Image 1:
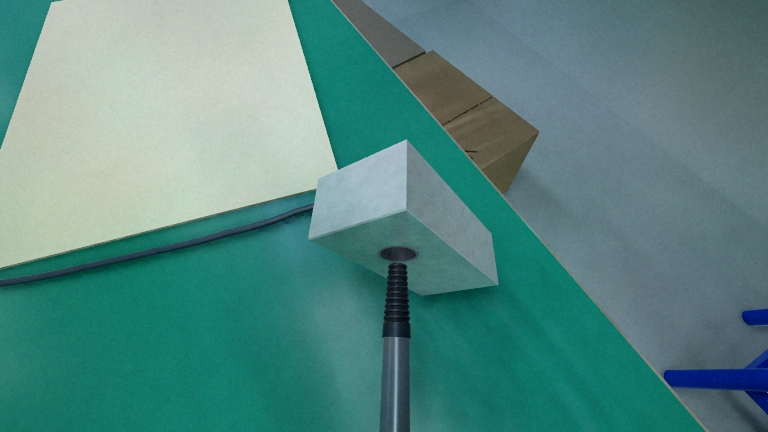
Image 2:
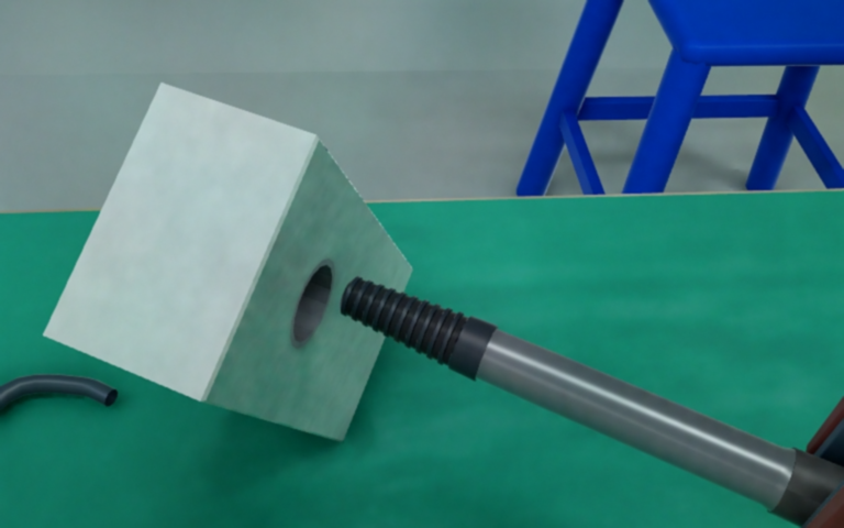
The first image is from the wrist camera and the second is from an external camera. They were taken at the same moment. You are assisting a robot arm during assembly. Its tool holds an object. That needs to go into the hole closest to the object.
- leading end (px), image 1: (397, 264)
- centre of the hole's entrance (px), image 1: (398, 254)
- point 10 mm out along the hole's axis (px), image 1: (397, 274)
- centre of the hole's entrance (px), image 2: (313, 303)
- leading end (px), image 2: (346, 293)
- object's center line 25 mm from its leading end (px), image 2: (458, 341)
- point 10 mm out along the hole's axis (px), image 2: (356, 320)
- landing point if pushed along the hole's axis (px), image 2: (313, 281)
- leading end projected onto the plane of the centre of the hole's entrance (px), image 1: (398, 248)

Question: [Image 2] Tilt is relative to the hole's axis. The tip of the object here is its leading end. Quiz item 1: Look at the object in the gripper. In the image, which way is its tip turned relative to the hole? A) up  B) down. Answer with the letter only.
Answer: A

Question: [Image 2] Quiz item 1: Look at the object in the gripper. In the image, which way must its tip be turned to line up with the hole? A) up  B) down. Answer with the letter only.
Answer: B

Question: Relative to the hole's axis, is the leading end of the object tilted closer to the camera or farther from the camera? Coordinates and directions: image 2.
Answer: closer

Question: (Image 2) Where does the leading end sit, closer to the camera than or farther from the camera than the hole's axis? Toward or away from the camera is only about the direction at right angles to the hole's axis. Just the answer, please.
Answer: closer

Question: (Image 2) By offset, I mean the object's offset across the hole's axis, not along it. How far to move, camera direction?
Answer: 5 mm away from the camera.

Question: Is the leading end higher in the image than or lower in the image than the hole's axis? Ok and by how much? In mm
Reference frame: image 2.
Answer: 4 mm higher

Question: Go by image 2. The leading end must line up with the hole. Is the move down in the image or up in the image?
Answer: down
